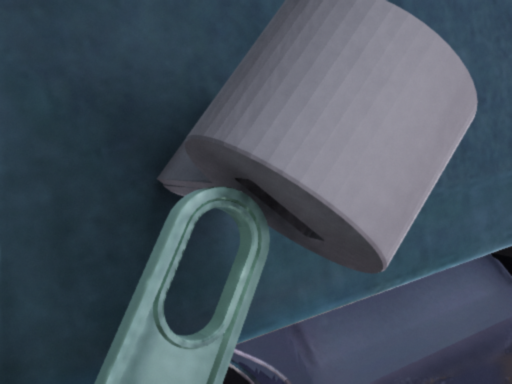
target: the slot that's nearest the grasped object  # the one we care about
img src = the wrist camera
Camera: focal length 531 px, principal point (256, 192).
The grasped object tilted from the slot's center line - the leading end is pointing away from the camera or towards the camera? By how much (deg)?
2° away
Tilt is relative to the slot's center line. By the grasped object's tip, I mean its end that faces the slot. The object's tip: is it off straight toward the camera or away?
Away, by 2°.
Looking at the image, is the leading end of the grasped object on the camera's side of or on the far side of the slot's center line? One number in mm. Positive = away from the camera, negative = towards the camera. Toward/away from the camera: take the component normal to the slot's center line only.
-6
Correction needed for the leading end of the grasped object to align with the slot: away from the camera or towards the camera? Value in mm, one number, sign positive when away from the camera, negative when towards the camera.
6
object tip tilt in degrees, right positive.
-12
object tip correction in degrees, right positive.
12
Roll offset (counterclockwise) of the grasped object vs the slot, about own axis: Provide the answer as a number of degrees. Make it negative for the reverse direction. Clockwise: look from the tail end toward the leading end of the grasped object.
2
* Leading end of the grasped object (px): (235, 191)
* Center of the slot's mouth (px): (279, 209)
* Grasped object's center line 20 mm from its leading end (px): (197, 288)
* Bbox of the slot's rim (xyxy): [232, 177, 326, 241]
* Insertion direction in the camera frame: [0.54, -0.81, 0.21]
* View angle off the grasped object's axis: 77°
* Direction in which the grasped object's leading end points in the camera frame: [0.35, -0.90, 0.25]
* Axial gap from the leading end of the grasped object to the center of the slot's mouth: 3 mm
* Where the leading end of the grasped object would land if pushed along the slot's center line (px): (244, 179)
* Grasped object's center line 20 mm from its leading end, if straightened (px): (177, 278)
